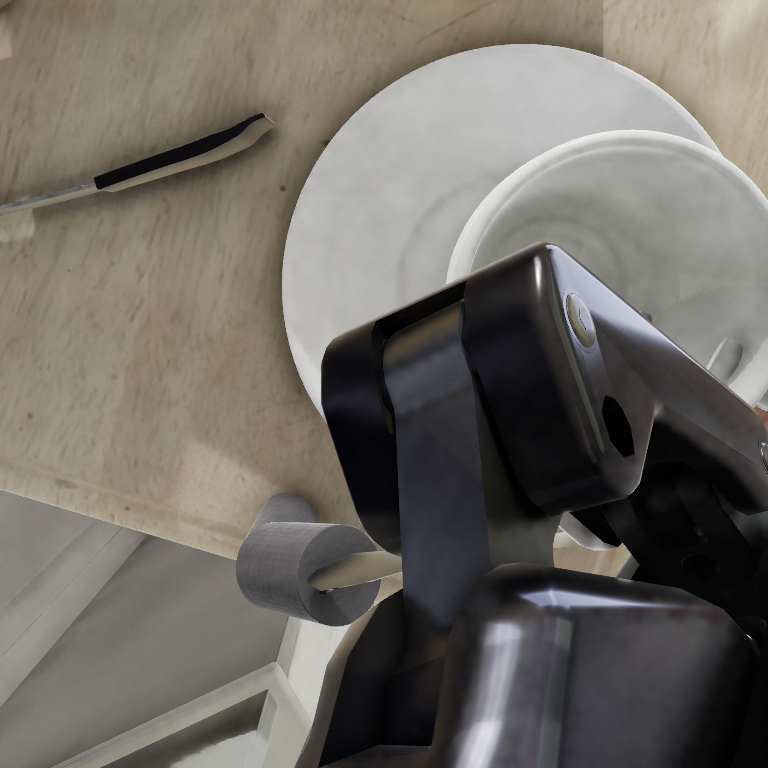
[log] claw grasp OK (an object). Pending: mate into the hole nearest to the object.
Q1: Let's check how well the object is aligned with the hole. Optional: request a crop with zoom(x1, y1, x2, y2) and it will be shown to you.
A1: zoom(210, 480, 450, 720)
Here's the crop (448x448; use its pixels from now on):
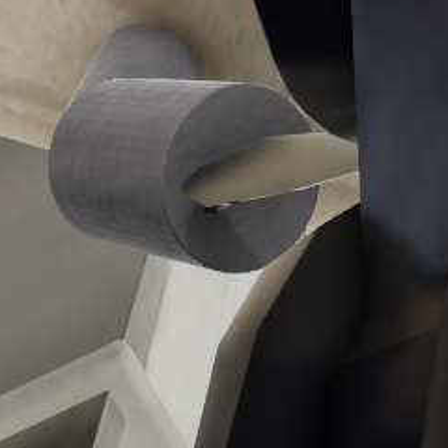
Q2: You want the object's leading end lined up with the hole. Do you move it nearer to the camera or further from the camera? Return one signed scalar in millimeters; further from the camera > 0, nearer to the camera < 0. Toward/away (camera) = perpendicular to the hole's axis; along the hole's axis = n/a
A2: 12.2
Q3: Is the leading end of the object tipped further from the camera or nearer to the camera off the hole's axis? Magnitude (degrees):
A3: 1.4° nearer
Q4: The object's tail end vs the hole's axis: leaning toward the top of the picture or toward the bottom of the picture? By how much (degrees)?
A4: 8.7° up
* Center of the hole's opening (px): (244,177)
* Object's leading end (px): (194,178)
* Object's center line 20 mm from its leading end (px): (258,168)
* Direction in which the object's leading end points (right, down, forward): [-0.60, 0.26, 0.76]
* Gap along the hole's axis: 3.4 mm
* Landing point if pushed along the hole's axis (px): (184,176)
